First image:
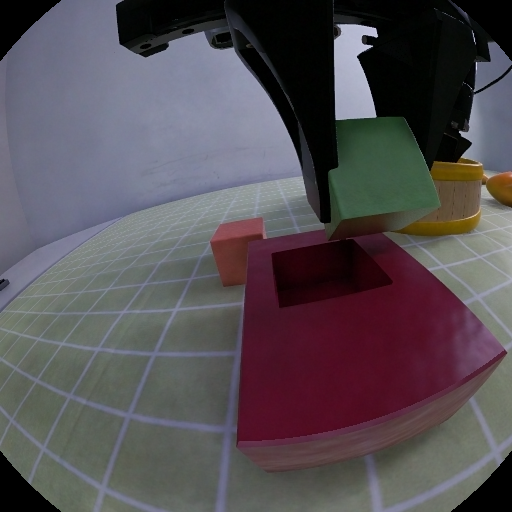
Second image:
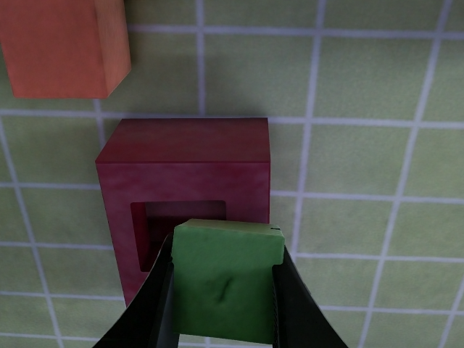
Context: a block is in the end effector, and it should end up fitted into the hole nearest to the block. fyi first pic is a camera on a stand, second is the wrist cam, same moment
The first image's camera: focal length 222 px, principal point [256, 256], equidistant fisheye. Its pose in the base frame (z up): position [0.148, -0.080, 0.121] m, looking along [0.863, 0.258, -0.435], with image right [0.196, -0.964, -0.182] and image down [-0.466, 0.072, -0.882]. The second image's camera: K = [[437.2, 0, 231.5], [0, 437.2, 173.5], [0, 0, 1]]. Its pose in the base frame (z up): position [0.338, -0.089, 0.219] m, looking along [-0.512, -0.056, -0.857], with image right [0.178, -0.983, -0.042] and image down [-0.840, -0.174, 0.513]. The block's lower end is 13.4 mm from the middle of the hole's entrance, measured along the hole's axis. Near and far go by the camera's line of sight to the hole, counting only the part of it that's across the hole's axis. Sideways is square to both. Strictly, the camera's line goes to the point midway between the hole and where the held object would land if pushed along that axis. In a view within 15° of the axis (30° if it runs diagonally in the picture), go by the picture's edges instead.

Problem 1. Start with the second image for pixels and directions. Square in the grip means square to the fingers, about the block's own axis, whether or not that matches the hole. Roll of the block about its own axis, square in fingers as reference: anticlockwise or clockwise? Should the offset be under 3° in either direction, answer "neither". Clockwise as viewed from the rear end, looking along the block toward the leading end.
clockwise
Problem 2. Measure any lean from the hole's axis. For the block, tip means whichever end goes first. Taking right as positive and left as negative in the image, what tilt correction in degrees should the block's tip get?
-5°
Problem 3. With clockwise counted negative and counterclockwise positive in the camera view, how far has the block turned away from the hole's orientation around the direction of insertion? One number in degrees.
-6°
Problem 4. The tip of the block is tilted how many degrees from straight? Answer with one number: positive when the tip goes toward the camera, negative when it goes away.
-34°
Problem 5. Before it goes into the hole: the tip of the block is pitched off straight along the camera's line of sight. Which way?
Away from the lens
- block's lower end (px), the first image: [378, 225]
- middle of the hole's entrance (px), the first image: [324, 265]
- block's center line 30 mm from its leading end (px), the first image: [356, 152]
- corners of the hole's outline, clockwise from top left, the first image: [269, 252], [352, 238], [395, 283], [277, 308]
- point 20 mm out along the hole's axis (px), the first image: [320, 213]
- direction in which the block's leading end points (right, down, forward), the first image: [0.14, 0.98, -0.14]
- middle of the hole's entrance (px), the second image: [180, 238]
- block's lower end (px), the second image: [229, 265]
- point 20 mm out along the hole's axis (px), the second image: [173, 272]
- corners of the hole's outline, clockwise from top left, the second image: [127, 200], [225, 200], [228, 272], [140, 271]
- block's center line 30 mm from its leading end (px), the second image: [225, 279]
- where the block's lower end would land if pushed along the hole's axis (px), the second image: [231, 242]
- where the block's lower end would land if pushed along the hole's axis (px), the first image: [377, 259]
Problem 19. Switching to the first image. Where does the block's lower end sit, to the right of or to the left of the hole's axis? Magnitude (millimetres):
right, 20.1 mm
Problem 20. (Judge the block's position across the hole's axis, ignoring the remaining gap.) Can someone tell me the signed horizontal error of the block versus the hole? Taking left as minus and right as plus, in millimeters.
+20.1 mm
